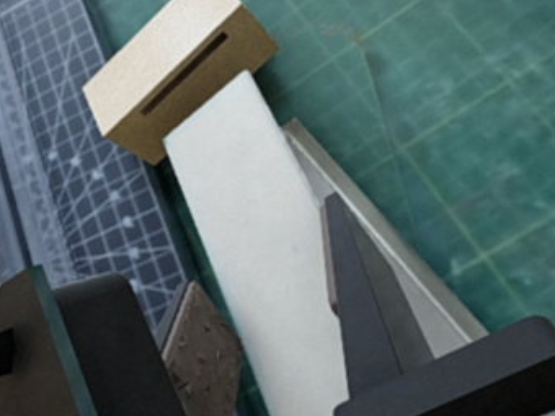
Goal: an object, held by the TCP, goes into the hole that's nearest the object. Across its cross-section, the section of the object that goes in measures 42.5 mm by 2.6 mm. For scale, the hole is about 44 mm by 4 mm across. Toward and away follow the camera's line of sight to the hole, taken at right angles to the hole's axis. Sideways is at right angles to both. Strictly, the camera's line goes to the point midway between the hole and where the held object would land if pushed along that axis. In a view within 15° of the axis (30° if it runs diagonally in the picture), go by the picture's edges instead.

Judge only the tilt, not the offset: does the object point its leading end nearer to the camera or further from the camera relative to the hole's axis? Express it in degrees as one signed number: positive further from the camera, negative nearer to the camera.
-12
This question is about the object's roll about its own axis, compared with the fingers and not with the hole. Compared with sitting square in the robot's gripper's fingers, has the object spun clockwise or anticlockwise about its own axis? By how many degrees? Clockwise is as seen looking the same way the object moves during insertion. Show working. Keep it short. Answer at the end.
Across its leading end, its midline runs from (164, 140) to (245, 67)
Square in the fingers, that would run from (157, 137) to (251, 71)
So it's rolled about 11° anticlockwise
So: anticlockwise, 11 deg
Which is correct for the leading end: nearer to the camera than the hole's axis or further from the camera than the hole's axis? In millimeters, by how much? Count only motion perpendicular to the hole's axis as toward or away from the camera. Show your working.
Leading end at (202, 105), hole at (183, 74)
Gap along the axis ≈ 16.2 mm
Pushed straight in, it lands at (185, 80)
Its miss has a component of 6.3 px further from the camera
Scale that way ≈ 1.98 px/mm
Offset = 6.3 / 1.98 = 3.2 mm
So: further, 3.2 mm
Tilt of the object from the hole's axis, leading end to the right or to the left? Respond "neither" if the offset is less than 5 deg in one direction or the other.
right
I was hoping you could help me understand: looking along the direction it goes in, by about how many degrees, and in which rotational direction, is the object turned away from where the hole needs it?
12° counterclockwise
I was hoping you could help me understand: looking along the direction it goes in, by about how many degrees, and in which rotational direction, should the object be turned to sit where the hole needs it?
12° clockwise
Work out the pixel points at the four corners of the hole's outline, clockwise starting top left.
(138, 112), (222, 30), (228, 36), (145, 116)
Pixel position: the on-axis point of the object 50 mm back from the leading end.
(262, 234)
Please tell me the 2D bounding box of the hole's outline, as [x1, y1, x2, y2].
[138, 30, 228, 116]
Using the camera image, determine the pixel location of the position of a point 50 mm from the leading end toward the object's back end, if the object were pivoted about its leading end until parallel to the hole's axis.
(275, 209)
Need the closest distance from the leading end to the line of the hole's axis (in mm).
3.2 mm
